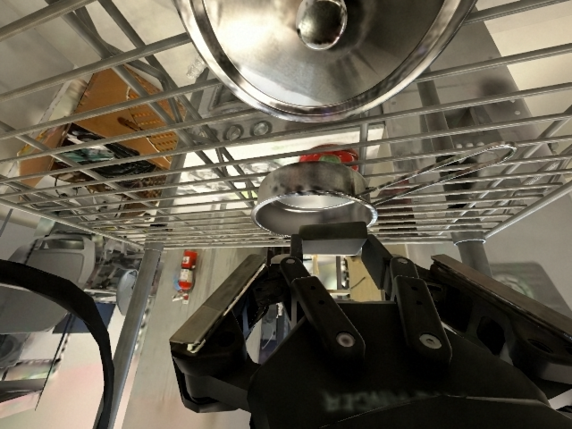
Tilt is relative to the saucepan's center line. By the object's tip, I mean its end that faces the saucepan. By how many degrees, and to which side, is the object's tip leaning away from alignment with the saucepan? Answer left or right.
3 degrees, left

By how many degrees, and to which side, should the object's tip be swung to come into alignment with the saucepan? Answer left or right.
3 degrees, right

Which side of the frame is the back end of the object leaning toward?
Right

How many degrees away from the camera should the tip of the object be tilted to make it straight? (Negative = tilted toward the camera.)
-6°

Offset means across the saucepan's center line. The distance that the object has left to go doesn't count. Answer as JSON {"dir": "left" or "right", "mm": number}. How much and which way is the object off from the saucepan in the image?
{"dir": "right", "mm": 15.0}

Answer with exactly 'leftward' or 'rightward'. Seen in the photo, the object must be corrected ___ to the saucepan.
leftward

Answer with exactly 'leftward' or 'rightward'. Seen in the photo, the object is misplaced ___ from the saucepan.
rightward
